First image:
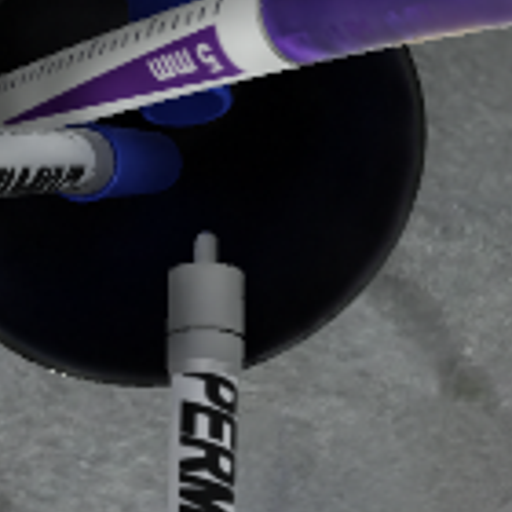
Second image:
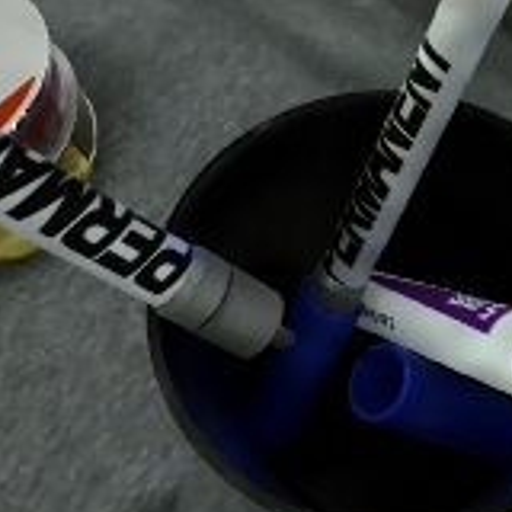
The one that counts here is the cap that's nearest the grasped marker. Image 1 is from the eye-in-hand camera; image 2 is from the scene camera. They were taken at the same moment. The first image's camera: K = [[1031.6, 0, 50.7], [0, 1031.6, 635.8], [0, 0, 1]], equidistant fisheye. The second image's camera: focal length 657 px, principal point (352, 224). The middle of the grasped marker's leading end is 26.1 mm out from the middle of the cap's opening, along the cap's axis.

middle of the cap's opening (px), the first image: (186, 106)
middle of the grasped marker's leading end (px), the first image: (206, 232)
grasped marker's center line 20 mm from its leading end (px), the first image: (205, 341)
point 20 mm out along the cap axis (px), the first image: (200, 204)
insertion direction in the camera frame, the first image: [-0.09, -1.00, -0.02]
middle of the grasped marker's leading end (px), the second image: (290, 342)
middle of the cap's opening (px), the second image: (377, 381)
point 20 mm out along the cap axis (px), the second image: (308, 353)
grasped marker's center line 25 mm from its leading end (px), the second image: (179, 279)
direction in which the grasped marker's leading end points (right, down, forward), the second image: [0.68, 0.51, 0.53]
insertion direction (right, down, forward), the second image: [0.68, 0.41, 0.61]
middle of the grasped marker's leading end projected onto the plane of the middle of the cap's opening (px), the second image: (383, 379)
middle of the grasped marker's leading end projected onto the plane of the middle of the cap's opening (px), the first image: (187, 102)

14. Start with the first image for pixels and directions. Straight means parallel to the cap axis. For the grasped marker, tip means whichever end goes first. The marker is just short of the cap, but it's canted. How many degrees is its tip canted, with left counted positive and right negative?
-7.2°

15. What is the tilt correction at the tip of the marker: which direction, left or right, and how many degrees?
Left, 7.2°
